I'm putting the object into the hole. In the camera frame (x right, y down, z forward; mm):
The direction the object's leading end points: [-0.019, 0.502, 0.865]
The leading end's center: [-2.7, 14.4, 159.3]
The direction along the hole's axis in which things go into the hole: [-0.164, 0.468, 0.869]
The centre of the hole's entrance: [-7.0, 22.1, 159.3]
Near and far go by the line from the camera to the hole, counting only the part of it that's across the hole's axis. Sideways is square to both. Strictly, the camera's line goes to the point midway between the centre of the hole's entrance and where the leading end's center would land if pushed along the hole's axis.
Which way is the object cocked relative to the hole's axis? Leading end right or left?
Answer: right
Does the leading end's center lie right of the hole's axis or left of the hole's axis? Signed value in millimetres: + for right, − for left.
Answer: 1.4
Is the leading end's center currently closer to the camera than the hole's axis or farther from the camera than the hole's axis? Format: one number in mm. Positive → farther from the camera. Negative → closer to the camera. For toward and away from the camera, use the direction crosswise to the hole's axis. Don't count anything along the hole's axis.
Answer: 7.6
